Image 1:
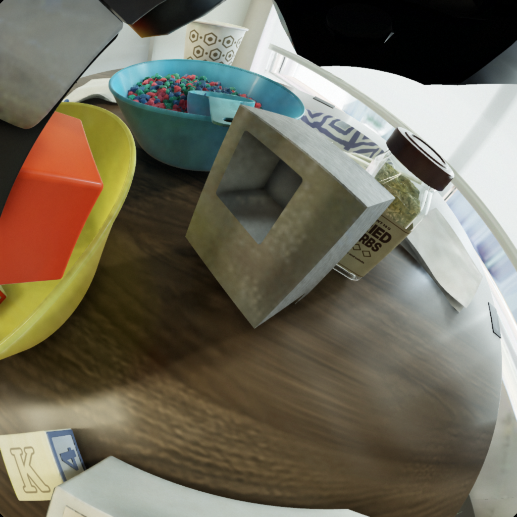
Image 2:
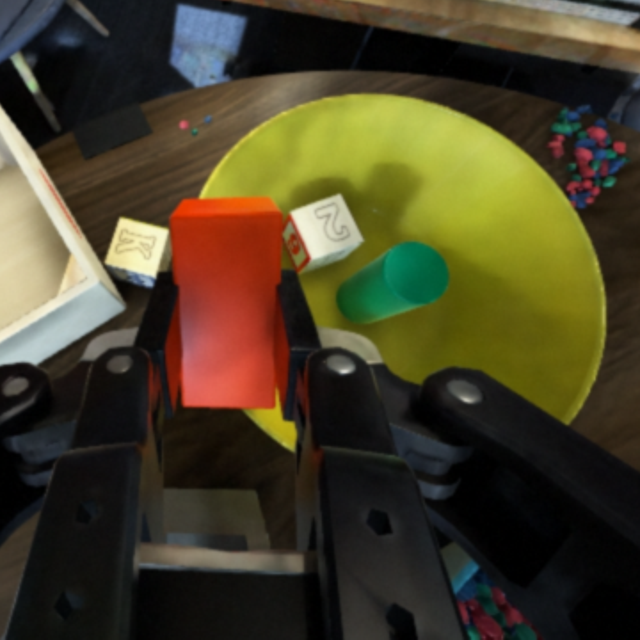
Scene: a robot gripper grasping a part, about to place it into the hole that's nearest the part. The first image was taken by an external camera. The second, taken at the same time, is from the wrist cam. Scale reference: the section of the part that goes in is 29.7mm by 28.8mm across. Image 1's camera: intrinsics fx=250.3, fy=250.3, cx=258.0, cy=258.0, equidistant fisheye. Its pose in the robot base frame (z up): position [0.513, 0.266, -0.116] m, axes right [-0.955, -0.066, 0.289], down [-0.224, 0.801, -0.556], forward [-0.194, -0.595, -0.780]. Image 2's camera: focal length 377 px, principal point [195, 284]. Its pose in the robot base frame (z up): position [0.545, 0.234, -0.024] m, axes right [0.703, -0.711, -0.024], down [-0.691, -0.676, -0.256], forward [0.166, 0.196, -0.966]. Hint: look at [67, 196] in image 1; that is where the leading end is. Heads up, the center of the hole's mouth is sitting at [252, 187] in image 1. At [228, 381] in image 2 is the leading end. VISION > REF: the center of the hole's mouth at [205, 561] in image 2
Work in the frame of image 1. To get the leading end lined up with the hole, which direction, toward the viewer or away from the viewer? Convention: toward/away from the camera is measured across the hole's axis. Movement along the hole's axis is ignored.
toward
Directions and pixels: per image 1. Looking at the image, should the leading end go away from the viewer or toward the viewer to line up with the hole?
toward
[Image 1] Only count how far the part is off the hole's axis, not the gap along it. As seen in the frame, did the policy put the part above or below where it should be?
Above
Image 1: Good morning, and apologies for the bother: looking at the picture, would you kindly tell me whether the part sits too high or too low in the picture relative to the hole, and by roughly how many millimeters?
Too high, by 5 mm
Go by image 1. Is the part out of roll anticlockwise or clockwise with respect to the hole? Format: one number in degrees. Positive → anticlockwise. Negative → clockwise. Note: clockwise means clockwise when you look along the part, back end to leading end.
-4
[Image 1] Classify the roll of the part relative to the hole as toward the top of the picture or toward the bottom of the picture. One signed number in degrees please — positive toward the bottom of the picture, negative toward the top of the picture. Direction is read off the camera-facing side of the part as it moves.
4
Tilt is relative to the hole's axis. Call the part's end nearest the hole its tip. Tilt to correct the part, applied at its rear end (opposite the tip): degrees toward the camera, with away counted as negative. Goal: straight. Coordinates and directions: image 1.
-17°
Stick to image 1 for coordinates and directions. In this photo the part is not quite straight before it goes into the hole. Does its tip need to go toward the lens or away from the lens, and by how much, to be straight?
Toward the lens, 17°
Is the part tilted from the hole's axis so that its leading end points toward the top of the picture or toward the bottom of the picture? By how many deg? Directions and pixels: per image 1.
down, 16°
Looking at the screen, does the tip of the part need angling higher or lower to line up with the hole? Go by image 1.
Higher
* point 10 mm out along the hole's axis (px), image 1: [231, 189]
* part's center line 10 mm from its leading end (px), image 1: [30, 191]
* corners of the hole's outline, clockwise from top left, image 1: [245, 129], [304, 178], [259, 245], [214, 194]
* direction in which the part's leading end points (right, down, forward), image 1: [0.40, -0.03, 0.91]
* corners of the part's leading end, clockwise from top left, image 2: [190, 358], [266, 358], [276, 410], [181, 408]
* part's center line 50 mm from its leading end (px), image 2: [226, 238]
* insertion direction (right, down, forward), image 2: [-0.01, 1.00, -0.04]
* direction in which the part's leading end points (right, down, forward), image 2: [0.04, 0.93, 0.35]
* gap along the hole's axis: 60 mm
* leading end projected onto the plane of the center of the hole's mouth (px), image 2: [227, 562]
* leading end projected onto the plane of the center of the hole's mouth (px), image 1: [240, 174]
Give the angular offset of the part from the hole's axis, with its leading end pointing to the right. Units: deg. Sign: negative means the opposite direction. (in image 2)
1
